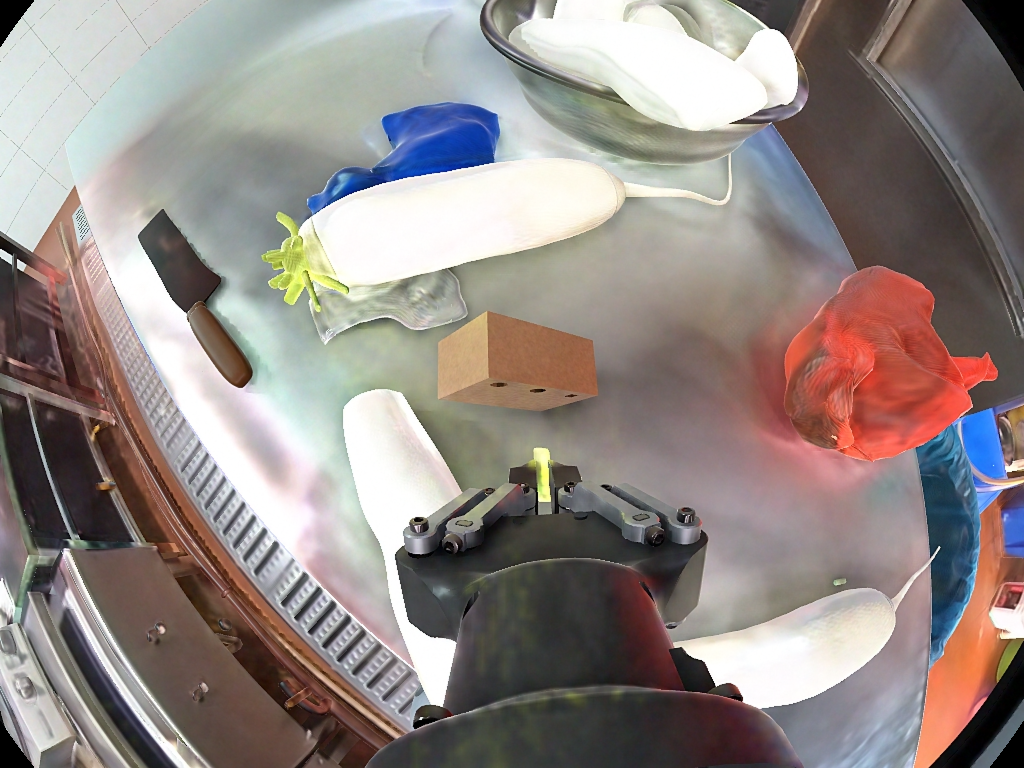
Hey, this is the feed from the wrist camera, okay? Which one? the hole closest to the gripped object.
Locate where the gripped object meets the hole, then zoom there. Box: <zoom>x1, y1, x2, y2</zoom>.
<zoom>440, 350, 610, 520</zoom>
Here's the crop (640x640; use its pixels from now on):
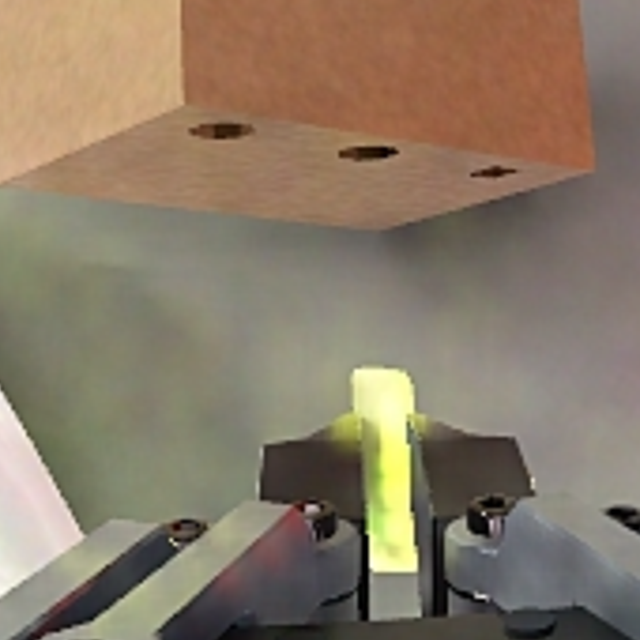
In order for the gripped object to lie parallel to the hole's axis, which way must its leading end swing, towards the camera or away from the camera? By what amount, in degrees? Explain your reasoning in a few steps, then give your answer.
If it were straight, the gripped object would be seen about 84° from end-on
It's seen about 76° from end-on
Its back end leans 84 - 76 = 8° towards the camera, so its leading end points away from the camera
Final answer: Towards, 8°
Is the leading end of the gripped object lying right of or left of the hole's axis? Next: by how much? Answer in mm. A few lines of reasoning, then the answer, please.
Leading end at (379, 367), hole at (367, 153)
Gap along the axis ≈ 32.1 mm
Pushed straight in, it lands at (368, 153)
Its miss has a component of 0.5 px right
Scale that way ≈ 6.72 px/mm
Offset = 0.5 / 6.72 = 0.1 mm
Final answer: Right, 0.1 mm
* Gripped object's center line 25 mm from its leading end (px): (386, 538)
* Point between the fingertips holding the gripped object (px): (380, 427)
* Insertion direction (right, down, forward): [-0.04, -0.97, 0.26]
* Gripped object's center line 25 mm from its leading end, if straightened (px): (387, 540)
